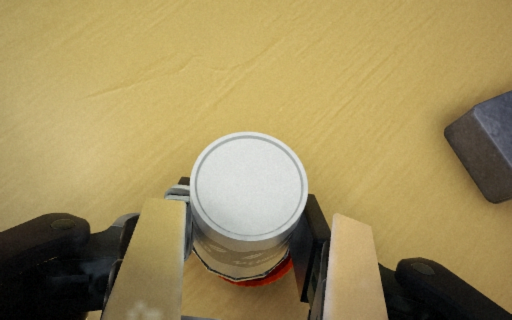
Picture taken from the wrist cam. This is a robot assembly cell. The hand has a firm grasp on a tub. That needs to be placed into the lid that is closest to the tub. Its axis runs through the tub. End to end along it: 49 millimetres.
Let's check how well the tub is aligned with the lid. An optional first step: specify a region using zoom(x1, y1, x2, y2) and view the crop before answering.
zoom(130, 100, 350, 320)
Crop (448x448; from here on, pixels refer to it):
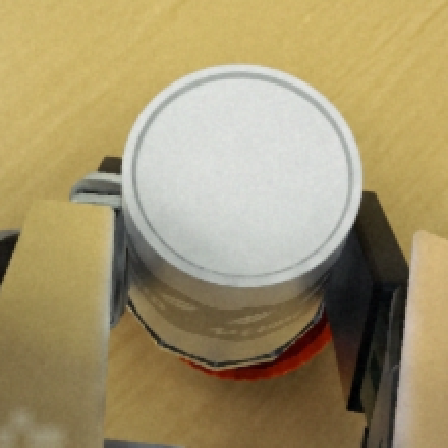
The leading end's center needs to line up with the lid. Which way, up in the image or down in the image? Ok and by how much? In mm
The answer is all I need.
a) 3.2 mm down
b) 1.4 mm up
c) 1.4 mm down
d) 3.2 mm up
b
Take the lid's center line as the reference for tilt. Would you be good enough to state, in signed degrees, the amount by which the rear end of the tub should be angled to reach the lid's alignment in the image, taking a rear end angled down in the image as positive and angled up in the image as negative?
+7°
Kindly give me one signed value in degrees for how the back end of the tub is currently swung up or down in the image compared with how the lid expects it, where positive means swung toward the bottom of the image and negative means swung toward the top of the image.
-7°
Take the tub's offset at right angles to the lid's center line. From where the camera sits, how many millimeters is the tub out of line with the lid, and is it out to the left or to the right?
4.8 mm, to the left
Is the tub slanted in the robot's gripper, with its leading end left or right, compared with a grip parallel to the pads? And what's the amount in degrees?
right, 1 degree
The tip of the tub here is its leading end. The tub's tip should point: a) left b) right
b
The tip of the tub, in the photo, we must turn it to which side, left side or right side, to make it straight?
right
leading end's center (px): (226, 258)
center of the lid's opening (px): (246, 263)
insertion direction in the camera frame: [-0.06, 0.34, 0.94]
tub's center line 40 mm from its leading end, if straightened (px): (231, 217)
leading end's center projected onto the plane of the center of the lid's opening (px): (225, 268)
